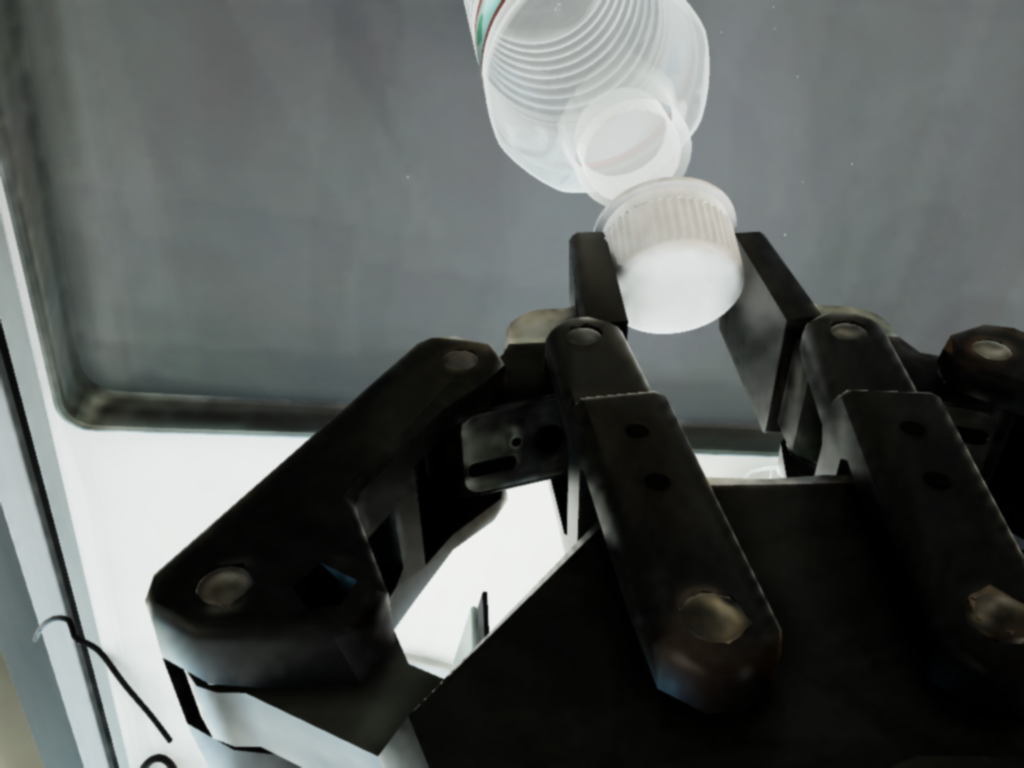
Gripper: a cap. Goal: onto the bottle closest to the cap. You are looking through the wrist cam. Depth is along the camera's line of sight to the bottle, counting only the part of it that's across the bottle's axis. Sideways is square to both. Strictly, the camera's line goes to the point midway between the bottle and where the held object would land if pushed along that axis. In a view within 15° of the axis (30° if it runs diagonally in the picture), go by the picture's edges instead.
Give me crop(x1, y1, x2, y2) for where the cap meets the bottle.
crop(460, 40, 790, 370)
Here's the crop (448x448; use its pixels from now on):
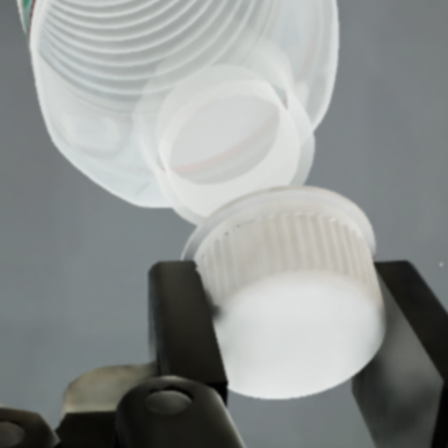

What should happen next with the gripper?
Swing the cap's tail end 10° right and 12° towards the camera, pivoting on its leading end. Shift the cap 0.5 mm right and 0.6 mm away from the camera. Then guide it straight on.
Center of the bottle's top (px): (234, 160)
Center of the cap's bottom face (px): (276, 257)
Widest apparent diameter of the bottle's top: 137 px
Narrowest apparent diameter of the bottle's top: 119 px
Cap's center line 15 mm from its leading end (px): (291, 336)
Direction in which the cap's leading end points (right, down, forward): [-0.03, -0.81, 0.58]
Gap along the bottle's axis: 33.2 mm
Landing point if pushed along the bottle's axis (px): (229, 158)
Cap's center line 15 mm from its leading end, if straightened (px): (302, 312)
